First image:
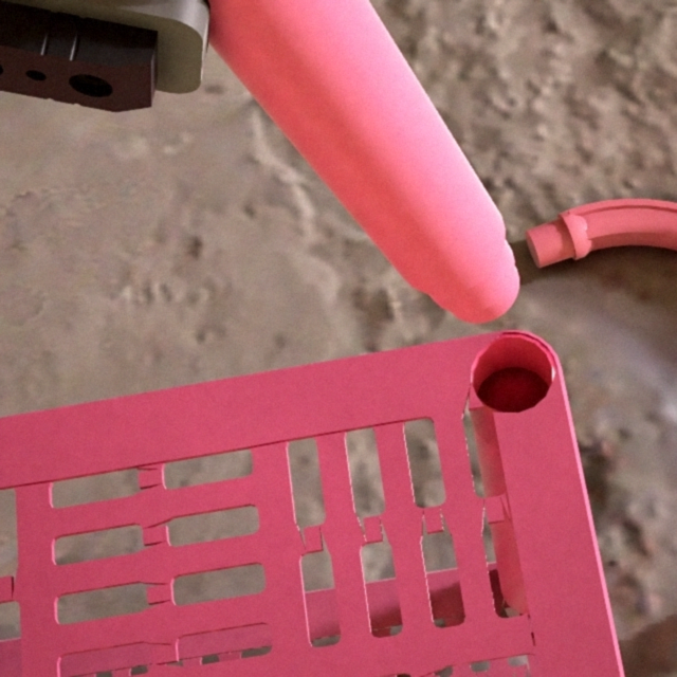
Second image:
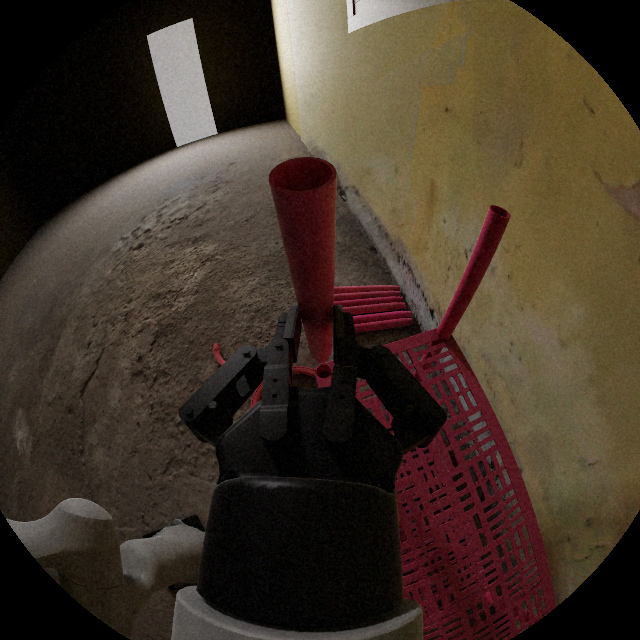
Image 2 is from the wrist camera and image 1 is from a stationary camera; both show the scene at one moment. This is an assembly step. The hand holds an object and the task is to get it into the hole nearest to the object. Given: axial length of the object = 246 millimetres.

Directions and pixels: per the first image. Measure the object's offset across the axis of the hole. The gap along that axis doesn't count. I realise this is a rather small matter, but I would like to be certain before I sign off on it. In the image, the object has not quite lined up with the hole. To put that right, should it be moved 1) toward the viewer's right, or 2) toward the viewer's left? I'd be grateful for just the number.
1
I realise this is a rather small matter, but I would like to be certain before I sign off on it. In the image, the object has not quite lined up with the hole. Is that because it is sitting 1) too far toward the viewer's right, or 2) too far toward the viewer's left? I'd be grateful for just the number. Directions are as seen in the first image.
2
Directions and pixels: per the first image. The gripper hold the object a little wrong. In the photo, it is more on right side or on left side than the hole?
Left side
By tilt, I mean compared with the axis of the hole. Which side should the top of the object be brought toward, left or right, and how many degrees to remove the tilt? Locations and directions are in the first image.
Right, 13°
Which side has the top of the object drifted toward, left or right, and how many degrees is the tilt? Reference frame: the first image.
Left, 13°
